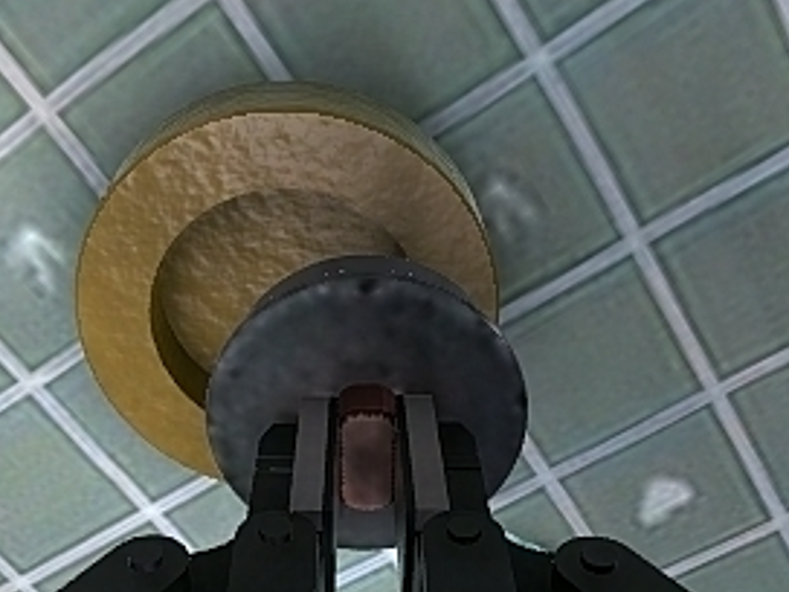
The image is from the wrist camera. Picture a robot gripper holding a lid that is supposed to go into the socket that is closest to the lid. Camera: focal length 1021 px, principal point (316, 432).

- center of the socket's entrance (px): (286, 321)
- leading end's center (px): (364, 380)
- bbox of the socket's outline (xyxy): [149, 189, 424, 436]
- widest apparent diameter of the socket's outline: 275 px
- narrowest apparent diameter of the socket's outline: 247 px
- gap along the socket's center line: 27.3 mm
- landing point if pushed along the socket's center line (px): (361, 320)
